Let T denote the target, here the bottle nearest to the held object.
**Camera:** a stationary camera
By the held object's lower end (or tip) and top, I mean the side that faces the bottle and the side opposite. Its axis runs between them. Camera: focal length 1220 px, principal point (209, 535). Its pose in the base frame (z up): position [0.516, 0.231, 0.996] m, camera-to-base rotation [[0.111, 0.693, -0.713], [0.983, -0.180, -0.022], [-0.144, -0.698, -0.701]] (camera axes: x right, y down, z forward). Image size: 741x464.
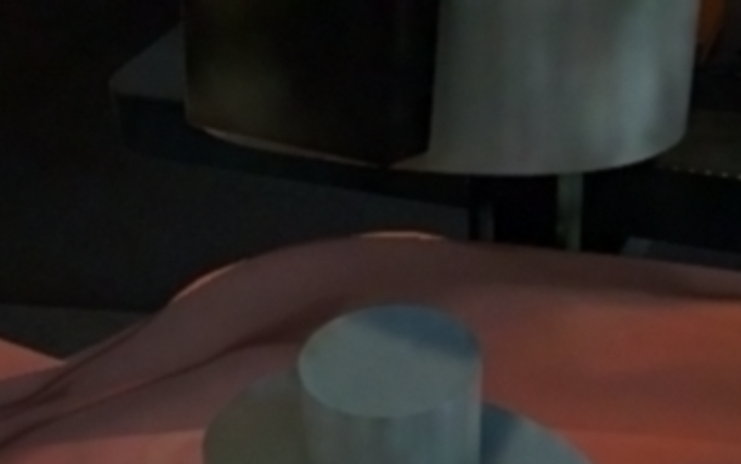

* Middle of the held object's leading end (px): (424, 125)
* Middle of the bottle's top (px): (388, 358)
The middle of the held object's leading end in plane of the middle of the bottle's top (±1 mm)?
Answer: No
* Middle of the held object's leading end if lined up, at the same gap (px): (378, 164)
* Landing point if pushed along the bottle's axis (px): (428, 317)
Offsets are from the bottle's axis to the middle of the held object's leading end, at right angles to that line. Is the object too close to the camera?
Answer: No.
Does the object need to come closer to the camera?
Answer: Yes.
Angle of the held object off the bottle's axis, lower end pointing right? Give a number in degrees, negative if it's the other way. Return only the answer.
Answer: -2
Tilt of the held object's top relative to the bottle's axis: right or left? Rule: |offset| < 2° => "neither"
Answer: Right
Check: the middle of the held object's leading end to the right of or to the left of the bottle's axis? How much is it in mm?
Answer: 4.1 mm right
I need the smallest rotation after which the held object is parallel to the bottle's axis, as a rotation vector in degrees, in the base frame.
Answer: [5, 14, 0]
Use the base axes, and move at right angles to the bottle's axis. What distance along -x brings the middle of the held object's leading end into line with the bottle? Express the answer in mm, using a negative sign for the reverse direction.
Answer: -5.4
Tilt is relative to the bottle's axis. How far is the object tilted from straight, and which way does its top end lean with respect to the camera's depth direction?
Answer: 15 degrees, top end away from the camera
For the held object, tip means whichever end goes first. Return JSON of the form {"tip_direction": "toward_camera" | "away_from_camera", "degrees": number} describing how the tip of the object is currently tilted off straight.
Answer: {"tip_direction": "toward_camera", "degrees": 15}
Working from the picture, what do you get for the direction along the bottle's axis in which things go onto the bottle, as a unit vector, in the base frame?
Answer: [0.00, 0.00, -1.00]
